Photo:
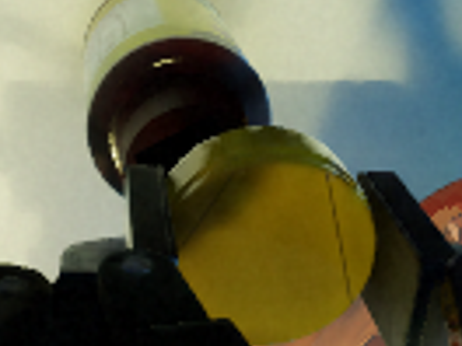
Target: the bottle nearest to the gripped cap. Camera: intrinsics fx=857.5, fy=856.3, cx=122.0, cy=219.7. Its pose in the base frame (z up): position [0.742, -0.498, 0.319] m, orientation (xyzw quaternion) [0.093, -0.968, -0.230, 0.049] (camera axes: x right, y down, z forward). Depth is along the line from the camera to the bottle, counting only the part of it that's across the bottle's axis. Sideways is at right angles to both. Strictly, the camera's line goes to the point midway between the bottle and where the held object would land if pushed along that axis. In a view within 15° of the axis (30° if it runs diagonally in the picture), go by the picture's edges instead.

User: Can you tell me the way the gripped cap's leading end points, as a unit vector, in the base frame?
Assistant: [-0.01, -0.02, -1.00]

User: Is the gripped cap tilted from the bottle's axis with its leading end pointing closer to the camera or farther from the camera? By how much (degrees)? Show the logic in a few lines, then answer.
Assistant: If it were straight, the gripped cap would be seen about 29° from end-on
It's seen about 30° from end-on
Its back end leans 30 - 29 = 1° farther from the camera, so its leading end points closer to the camera
Answer: 1° closer

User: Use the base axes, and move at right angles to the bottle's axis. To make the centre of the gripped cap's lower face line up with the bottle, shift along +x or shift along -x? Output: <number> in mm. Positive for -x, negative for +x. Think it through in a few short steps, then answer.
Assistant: Move right ≈ -8.9 mm, along [-0.84, -0.54, 0.00]
Move farther from the camera ≈ 2.2 mm, along [-0.54, 0.84, 0.00]
x: -8.9 × -0.84 + 2.2 × -0.54 = 6.3 mm
Answer: -6.3

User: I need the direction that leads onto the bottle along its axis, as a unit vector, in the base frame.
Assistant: [0.00, 0.00, -1.00]

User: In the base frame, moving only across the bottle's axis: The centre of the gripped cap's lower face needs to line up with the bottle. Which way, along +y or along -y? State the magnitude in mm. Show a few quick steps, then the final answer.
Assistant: Move right ≈ -8.9 mm, along [-0.84, -0.54, 0.00]
Move farther from the camera ≈ 2.2 mm, along [-0.54, 0.84, 0.00]
y: -8.9 × -0.54 + 2.2 × 0.84 = 6.7 mm
Answer: 6.7 mm +y

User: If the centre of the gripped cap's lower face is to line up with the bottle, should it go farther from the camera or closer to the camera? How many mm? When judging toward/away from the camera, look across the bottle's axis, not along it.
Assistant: 2.2 mm farther

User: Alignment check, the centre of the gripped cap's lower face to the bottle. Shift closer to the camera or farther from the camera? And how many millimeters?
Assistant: 2.2 mm farther

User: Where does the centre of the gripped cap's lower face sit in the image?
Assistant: [254, 219]

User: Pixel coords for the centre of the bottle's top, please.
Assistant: [192, 170]

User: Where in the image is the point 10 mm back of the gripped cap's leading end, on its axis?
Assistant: [263, 244]

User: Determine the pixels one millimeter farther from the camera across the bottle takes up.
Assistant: 3.8

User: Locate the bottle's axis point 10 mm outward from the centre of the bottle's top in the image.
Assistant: [197, 188]

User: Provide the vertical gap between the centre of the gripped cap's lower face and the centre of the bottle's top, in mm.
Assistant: 36.4

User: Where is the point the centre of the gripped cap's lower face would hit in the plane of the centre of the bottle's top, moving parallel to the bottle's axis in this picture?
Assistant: [225, 149]

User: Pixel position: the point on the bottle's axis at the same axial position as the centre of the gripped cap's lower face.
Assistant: [215, 243]

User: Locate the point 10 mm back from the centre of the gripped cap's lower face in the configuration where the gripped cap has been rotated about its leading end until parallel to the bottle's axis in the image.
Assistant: [264, 243]
